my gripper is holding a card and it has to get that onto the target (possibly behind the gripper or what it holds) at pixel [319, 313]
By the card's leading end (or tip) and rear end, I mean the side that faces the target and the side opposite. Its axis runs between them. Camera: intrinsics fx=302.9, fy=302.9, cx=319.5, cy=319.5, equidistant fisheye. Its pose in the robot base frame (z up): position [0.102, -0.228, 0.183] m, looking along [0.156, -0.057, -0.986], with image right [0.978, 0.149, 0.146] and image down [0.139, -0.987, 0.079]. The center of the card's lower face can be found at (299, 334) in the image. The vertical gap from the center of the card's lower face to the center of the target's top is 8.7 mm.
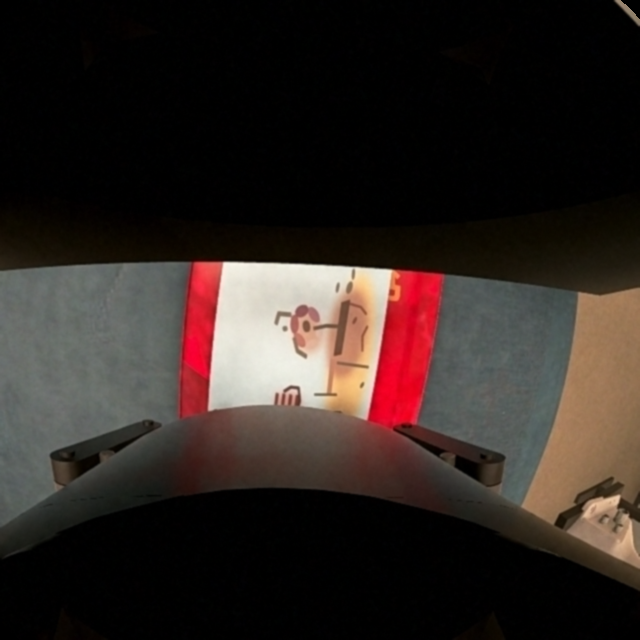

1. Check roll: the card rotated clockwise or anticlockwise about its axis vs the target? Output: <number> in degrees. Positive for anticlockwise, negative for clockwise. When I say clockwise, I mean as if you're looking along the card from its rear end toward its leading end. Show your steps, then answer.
Across its leading end, its midline runs from (215, 322) to (380, 343)
Matched to the target, that would run from (215, 322) to (380, 344)
So it's rolled about 0°
Answer: 0

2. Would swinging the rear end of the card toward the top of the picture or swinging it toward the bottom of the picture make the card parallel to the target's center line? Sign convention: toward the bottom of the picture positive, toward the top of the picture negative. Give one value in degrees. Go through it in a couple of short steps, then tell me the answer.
Leading end at (299, 334)
10 mm back along its center line: (301, 336)
If it were straight, that would be at (301, 336)
The difference has a component of 0.2 px toward the top of the picture
At about 1.95 px/mm, that's 0.2 / 1.95 = 0.1 mm
Its rear end leans asin(0.1 / 10) = 1° that way, so its leading end points toward the bottom of the picture
Answer: 1

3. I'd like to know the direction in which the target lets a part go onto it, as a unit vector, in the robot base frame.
[0.00, 0.00, -1.00]

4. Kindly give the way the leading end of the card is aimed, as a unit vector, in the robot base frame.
[0.01, -0.01, -1.00]

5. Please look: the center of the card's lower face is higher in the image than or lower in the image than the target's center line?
Lower

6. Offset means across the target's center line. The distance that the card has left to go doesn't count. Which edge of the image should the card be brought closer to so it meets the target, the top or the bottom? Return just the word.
top

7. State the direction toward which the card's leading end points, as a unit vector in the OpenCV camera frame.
[-0.14, -0.07, 0.99]

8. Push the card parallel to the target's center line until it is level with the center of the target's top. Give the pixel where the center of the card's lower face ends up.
(298, 332)
